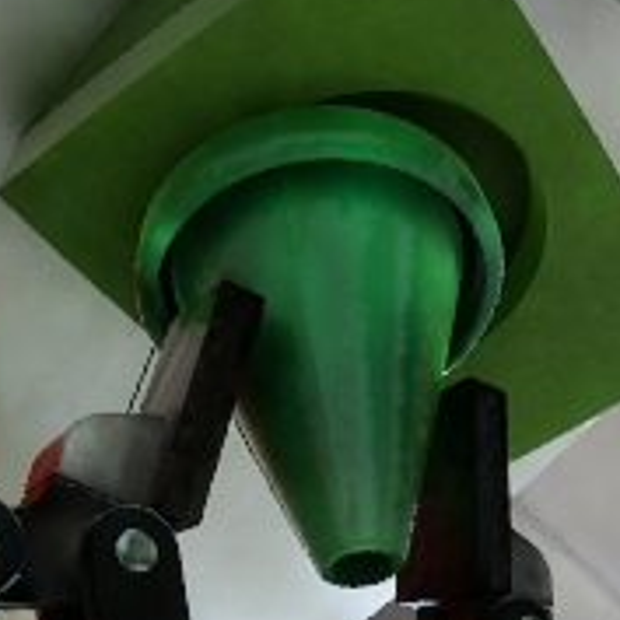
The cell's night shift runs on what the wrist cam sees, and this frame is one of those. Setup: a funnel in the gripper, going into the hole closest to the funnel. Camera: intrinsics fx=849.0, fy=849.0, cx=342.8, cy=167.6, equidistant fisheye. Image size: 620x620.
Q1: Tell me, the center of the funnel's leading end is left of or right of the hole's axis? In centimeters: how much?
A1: 1.12 cm left

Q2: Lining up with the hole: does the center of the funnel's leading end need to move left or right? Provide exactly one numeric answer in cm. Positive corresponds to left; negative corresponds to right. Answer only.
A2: -1.12

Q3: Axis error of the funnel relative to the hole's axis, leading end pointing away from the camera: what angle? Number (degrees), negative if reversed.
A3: -1

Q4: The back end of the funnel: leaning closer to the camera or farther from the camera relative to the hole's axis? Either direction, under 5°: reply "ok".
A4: ok

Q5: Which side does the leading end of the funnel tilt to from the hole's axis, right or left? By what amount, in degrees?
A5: 0°
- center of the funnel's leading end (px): (317, 264)
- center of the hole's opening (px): (374, 254)
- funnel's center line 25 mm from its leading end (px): (330, 351)
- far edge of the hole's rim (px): (393, 379)
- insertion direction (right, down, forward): [-0.10, -0.50, 0.86]
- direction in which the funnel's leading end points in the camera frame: [-0.11, -0.51, 0.85]
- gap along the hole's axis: 0.06 cm
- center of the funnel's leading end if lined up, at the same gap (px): (374, 256)
